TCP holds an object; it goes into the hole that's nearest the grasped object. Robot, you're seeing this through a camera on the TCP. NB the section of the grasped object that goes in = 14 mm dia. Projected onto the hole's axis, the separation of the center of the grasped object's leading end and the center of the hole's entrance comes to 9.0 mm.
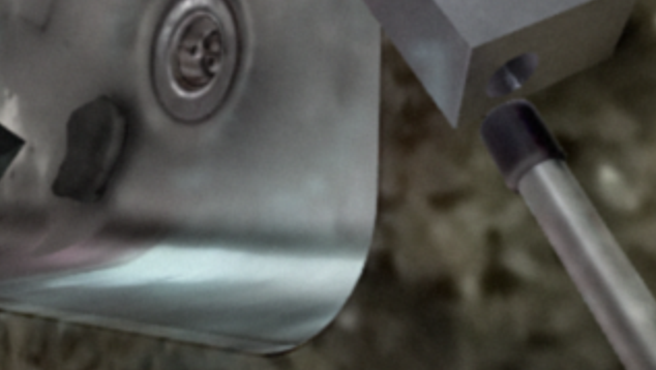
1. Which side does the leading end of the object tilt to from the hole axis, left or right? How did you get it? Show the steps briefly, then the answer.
Leading end at x=505, y=119
50 mm back along its center line: x=622, y=311
If it were straight, that would be at x=646, y=304
The difference has a component of 21.0 px left
At about 5.24 px/mm, that's 21.0 / 5.24 = 4.0 mm
Its tail end leans asin(4.0 / 50) = 5° that way, so its leading end points right
Final answer: Right
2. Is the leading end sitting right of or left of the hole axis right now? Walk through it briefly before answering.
Leading end at x=505, y=119, hole at x=512, y=75
Gap along the axis ≈ 9.0 mm
Pushed straight in, it lands at x=484, y=90
Its miss has a component of 31.9 px left
Scale that way ≈ 4.31 px/mm
Offset = 31.9 / 4.31 = 7.4 mm
Final answer: Left
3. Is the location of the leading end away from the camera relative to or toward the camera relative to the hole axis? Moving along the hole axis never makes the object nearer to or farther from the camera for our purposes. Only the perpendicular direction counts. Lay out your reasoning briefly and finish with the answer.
Leading end at x=505, y=119, hole at x=512, y=75
Gap along the axis ≈ 9.0 mm
Pushed straight in, it lands at x=484, y=90
Its miss has a component of 5.5 px toward the camera
Scale that way ≈ 1.87 px/mm
Offset = 5.5 / 1.87 = 2.9 mm
Final answer: Toward
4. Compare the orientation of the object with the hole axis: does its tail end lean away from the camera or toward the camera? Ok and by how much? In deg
Toward, 11°
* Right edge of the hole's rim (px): x=537, y=56
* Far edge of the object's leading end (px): x=516, y=132
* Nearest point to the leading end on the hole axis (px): x=534, y=103
